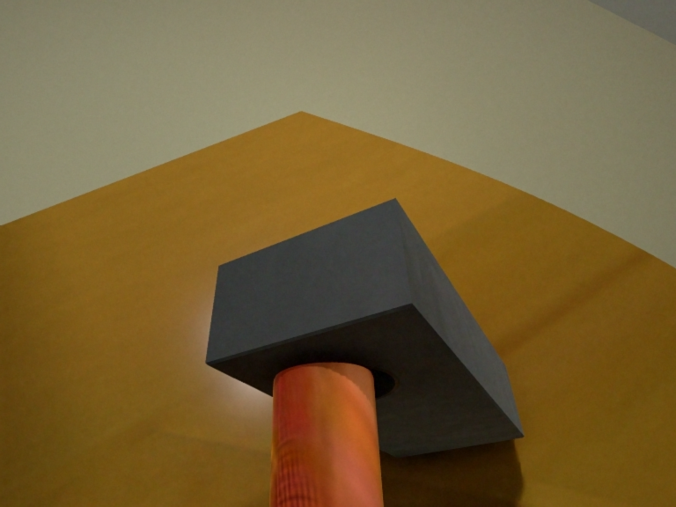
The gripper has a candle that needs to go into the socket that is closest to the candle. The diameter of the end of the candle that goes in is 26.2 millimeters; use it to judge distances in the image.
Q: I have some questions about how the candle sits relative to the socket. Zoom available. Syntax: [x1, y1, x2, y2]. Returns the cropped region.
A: [190, 207, 490, 507]
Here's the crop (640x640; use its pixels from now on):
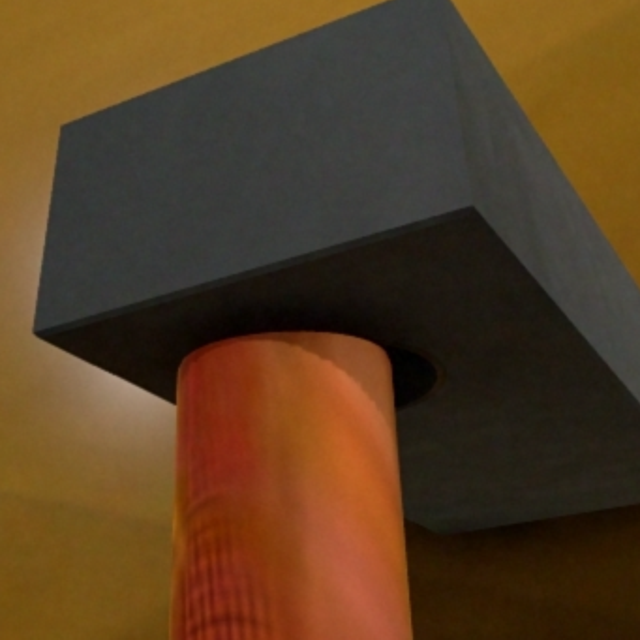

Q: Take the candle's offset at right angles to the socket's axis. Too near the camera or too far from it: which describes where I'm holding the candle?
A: Too near the camera.

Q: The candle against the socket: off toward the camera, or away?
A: toward the camera

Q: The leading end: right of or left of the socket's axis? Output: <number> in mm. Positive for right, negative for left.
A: -5.7

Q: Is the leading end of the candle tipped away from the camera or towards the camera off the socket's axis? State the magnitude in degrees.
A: towards, 5.0 degrees

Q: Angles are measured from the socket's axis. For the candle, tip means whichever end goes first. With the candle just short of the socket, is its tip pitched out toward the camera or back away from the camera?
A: Out toward the camera

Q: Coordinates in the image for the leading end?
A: (284, 364)

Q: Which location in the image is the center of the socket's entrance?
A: (329, 384)

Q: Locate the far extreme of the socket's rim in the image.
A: (329, 419)

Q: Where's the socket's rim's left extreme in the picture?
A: (221, 388)

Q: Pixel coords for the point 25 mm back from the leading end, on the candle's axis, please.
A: (291, 590)

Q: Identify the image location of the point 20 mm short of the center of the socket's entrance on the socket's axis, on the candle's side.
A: (337, 543)

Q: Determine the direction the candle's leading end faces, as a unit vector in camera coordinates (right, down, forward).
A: [-0.05, -0.85, 0.52]

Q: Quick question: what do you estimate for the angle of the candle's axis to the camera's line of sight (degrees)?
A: 73.6 degrees

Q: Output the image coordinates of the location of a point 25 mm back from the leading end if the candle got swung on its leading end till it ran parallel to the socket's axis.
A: (289, 587)

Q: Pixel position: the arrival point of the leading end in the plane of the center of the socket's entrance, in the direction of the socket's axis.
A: (284, 349)
